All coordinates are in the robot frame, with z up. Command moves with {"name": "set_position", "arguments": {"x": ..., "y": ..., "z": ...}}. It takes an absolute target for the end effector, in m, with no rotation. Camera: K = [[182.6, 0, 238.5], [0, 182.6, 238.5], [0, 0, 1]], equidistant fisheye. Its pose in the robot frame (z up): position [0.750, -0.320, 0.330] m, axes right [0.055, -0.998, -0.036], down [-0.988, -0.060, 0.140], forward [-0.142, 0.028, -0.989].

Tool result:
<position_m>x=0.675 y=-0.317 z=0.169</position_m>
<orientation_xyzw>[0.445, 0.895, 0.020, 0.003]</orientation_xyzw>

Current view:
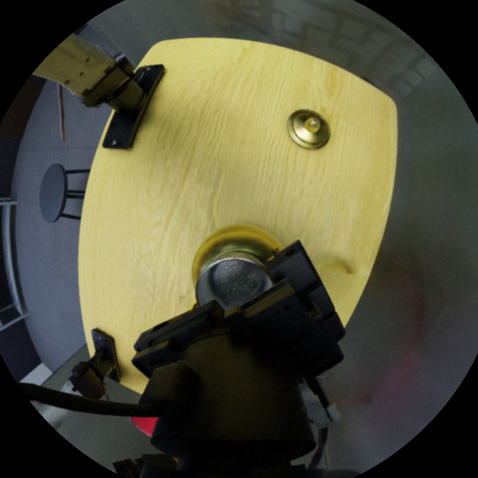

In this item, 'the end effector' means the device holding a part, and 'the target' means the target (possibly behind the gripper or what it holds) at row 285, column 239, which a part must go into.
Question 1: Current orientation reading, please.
[0.445, 0.895, 0.020, 0.003]
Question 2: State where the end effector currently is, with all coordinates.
x=0.675 y=-0.317 z=0.169
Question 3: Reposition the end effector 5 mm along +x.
{"name": "set_position", "arguments": {"x": 0.680, "y": -0.317, "z": 0.169}}
